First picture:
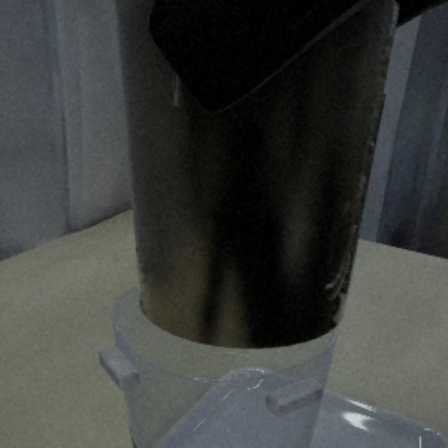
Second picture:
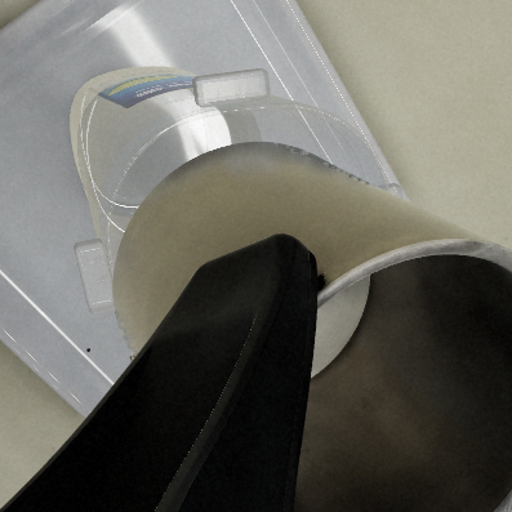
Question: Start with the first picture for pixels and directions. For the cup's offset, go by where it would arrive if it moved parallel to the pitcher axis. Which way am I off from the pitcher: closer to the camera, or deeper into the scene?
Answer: Closer to the camera.
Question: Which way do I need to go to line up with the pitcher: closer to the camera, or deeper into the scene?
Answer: Deeper into the scene.
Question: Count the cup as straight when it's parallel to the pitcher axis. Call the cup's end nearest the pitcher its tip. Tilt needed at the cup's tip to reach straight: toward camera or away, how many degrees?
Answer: Away, 4°
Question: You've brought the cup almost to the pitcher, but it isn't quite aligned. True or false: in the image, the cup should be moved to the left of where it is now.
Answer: True
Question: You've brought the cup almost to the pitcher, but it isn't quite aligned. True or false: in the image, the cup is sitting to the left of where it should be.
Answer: False
